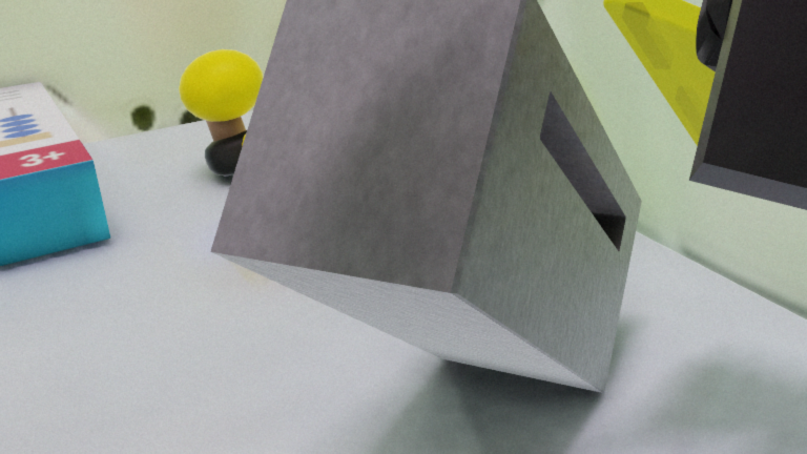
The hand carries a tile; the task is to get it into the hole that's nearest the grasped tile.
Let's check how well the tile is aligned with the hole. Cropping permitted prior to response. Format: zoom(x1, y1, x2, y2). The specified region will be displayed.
zoom(440, 10, 790, 360)
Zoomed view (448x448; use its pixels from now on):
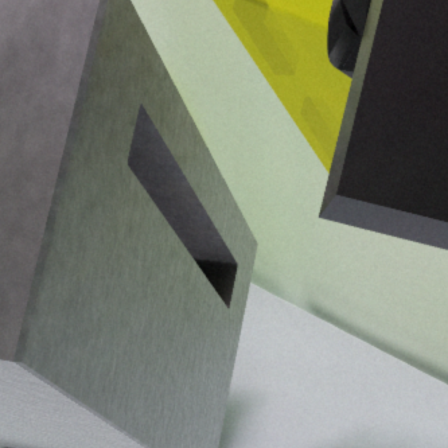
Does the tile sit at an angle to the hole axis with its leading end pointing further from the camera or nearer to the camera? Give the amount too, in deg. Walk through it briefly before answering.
If it were straight, the tile would be seen about 78° from end-on
It's seen about 69° from end-on
Its tail end leans 78 - 69 = 9° nearer to the camera, so its leading end points further from the camera
Answer: Further, 9°
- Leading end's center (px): (285, 89)
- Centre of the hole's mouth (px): (192, 222)
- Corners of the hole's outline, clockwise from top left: (140, 101), (238, 264), (229, 309), (126, 163)
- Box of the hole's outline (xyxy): [126, 101, 238, 309]
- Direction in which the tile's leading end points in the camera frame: [-0.80, -0.12, 0.59]
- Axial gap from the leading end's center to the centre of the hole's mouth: 13.1 mm
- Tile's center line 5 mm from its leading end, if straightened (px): (316, 91)
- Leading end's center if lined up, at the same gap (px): (269, 230)
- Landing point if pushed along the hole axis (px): (206, 86)
